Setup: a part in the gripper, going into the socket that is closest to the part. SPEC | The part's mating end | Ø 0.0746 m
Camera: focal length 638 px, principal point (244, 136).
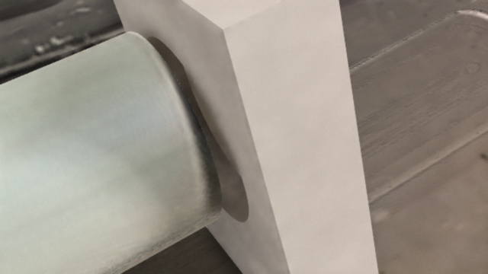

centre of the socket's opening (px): (194, 131)
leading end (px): (170, 127)
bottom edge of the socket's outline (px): (241, 222)
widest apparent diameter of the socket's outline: 208 px
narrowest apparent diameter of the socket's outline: 43 px
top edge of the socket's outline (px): (145, 39)
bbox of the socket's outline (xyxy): [144, 36, 248, 221]
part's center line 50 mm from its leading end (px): (40, 190)
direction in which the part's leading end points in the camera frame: [0.83, -0.43, 0.36]
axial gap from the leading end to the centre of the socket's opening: 6.9 mm
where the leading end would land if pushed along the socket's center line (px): (187, 119)
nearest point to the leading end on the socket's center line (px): (177, 140)

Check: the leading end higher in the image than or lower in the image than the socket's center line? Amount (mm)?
higher, 5.1 mm

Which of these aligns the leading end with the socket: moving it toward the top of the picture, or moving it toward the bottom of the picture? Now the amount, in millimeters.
down, 5.1 mm

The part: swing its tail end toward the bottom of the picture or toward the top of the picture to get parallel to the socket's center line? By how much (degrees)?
down, 1 degree

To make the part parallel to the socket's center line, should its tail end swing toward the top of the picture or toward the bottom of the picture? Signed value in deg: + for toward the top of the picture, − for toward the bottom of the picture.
-1

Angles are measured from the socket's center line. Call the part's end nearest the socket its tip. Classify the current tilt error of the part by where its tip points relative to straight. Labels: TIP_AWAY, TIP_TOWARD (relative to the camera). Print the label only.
TIP_AWAY

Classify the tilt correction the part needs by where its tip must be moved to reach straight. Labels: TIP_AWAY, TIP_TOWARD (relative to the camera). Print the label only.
TIP_TOWARD
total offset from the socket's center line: 5.2 mm
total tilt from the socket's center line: 5 degrees
